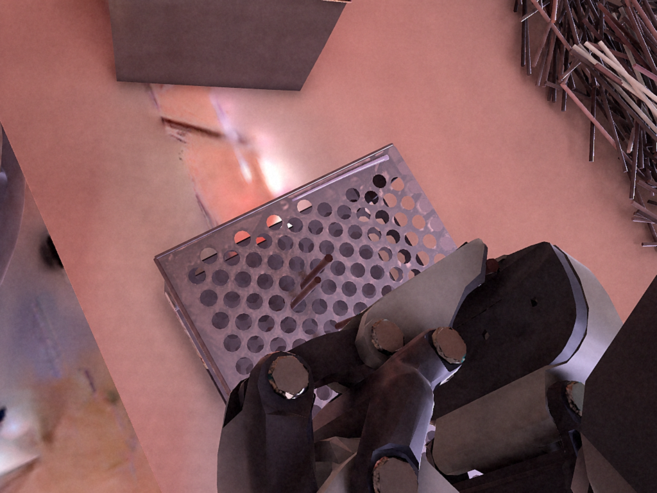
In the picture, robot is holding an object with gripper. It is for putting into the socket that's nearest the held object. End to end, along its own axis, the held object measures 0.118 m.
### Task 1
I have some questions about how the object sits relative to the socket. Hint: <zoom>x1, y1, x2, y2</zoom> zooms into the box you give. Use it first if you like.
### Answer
<zoom>260, 280, 360, 380</zoom>
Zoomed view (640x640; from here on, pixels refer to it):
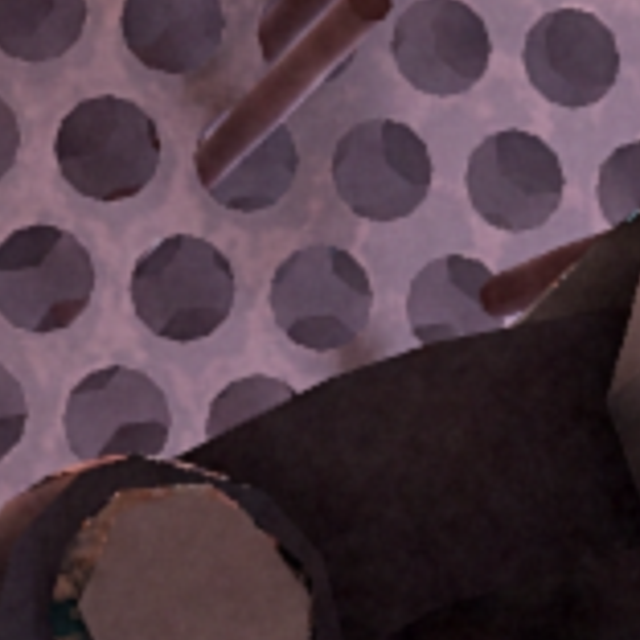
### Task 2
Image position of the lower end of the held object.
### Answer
(501, 297)
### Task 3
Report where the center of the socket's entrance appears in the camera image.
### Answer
(457, 307)
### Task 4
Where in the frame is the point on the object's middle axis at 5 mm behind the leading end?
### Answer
(524, 288)
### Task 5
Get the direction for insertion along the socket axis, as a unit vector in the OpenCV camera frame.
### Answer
[-0.29, 0.26, 0.92]
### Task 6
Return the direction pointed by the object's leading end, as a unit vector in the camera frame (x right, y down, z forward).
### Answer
[-0.31, 0.27, 0.91]
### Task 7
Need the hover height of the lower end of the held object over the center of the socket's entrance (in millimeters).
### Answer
19.1
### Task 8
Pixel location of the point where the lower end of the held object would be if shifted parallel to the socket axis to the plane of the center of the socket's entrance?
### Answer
(424, 327)
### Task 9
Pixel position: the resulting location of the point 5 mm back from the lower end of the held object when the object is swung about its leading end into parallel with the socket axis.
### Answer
(522, 289)
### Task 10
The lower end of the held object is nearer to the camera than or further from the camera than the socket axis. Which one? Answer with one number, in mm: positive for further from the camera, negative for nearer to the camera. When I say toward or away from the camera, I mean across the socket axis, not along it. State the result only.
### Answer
-3.0
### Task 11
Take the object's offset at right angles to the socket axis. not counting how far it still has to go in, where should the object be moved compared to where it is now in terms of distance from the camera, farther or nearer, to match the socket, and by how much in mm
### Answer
farther, 3.0 mm
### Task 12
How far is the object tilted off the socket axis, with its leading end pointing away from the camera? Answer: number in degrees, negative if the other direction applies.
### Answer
-2
